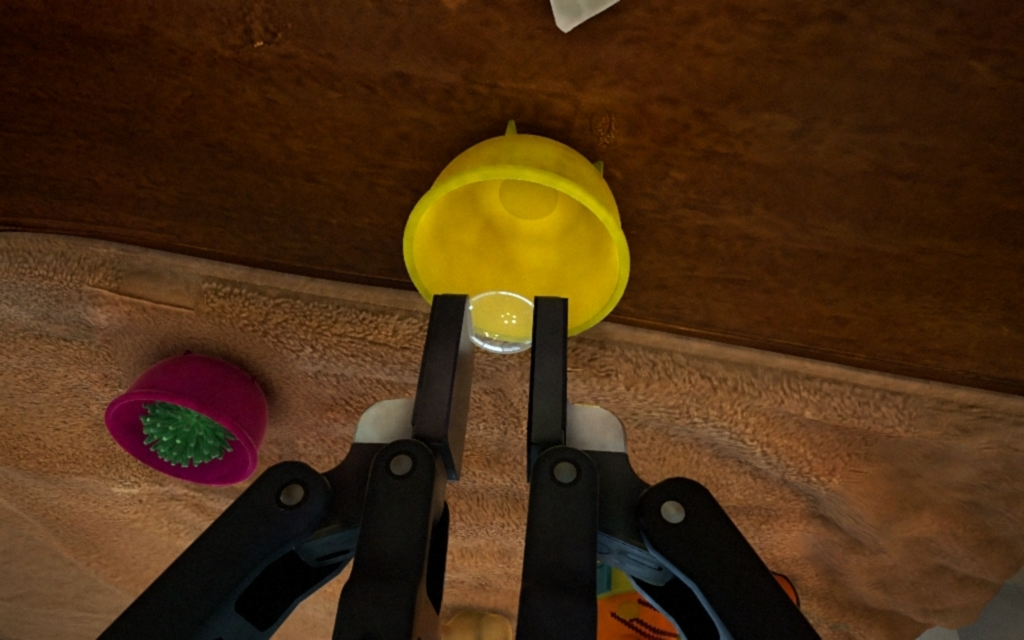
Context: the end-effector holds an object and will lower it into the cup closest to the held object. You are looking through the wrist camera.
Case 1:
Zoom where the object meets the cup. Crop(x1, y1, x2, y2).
crop(270, 40, 660, 430)
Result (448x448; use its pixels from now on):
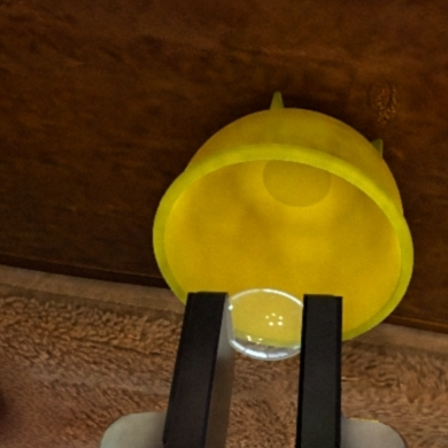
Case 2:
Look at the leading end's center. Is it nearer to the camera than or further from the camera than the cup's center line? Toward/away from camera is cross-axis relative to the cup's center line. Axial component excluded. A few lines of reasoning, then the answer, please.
Leading end at [267, 313], cup at [280, 262]
Gap along the axis ≈ 21.5 mm
Pushed straight in, it lands at [281, 245]
Its miss has a component of 16.2 px nearer to the camera
Scale that way ≈ 3.3 px/mm
Offset = 16.2 / 3.3 = 4.9 mm
So: nearer
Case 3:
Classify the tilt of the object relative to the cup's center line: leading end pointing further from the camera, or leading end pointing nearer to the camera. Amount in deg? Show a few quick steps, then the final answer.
If it were straight, the object would be seen about 46° from end-on
It's seen about 50° from end-on
Its rear end leans 50 - 46 = 4° further from the camera, so its leading end points nearer to the camera
So: nearer, 4 deg
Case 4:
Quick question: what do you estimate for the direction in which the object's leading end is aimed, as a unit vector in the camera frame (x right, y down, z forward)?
[0.06, -0.77, 0.64]
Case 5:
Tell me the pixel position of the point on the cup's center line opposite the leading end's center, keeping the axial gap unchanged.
[266, 330]
